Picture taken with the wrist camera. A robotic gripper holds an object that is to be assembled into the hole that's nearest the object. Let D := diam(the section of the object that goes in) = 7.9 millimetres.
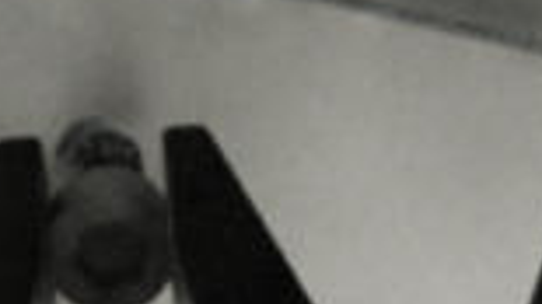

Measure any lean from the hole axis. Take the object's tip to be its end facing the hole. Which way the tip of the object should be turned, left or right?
It should be turned to the left.
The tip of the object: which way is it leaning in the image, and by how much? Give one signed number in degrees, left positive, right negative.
-22°
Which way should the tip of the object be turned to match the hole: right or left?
Left
